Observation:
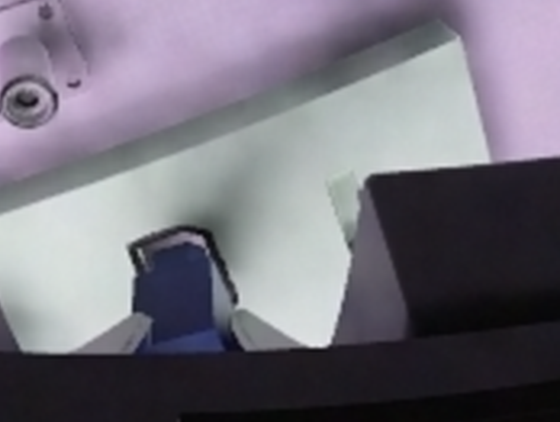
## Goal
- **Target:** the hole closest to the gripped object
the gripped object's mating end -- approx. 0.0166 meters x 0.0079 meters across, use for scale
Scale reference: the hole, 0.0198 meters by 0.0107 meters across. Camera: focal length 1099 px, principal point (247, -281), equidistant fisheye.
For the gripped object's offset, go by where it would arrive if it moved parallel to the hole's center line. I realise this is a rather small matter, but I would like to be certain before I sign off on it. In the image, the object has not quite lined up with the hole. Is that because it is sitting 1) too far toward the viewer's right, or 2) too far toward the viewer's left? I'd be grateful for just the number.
1

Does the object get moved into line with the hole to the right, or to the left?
left

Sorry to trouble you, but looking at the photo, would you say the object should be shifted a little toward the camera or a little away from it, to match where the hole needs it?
away

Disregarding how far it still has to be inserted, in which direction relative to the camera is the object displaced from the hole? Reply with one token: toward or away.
toward

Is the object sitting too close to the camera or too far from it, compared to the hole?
Too close

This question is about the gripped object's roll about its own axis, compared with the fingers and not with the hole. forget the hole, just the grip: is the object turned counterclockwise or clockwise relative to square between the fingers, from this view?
counterclockwise

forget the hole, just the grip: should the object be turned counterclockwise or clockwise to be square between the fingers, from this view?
clockwise

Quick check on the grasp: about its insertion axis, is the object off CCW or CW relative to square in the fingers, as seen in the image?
CCW

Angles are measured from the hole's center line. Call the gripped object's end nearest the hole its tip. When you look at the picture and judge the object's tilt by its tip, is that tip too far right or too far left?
The tip is too far right.

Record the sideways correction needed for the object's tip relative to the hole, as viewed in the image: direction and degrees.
Left, 11°

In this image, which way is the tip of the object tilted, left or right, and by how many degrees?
Right, 11 degrees
